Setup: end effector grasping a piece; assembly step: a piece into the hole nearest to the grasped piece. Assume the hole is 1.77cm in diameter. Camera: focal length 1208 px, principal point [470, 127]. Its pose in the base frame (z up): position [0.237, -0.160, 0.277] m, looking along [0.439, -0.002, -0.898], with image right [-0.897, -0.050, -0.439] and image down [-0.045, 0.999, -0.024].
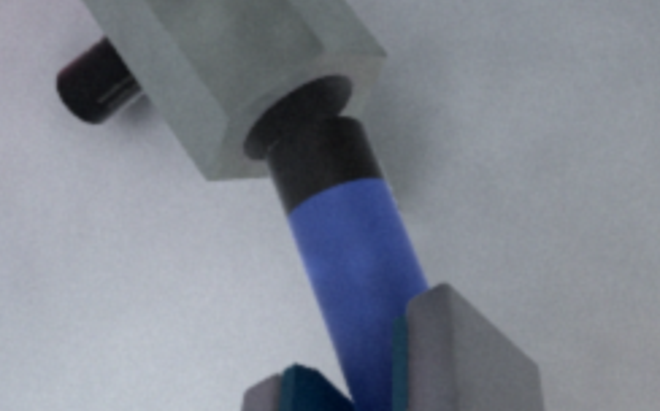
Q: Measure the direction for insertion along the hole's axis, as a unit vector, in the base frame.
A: [0.70, -0.72, 0.00]

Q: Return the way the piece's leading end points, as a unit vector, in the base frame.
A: [0.52, -0.84, -0.11]

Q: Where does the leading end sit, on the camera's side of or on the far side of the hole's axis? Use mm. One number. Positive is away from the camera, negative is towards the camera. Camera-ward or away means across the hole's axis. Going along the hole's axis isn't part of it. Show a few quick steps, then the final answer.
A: Leading end at [310, 132], hole at [299, 118]
Gap along the axis ≈ 3.8 mm
Pushed straight in, it lands at [294, 111]
Its miss has a component of 8.3 px towards the camera
Scale that way ≈ 2.93 px/mm
Offset = 8.3 / 2.93 = 2.8 mm
=> -2.8

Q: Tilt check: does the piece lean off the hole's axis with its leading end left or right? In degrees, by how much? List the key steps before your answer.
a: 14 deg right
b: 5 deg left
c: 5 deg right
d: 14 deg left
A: Leading end at [310, 132]
20 mm back along its center line: [362, 267]
If it were straight, that would be at [395, 248]
The difference has a component of 37.8 px left
At about 7.84 px/mm, that's 37.8 / 7.84 = 4.8 mm
Its back end leans asin(4.8 / 20) = 14° that way, so its leading end points right
=> a

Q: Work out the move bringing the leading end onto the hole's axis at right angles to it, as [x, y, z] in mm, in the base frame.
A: [0.9, 0.9, -2.5]
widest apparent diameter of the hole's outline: 130 px
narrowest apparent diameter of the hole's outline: 51 px
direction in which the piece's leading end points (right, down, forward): [-0.38, -0.86, 0.33]
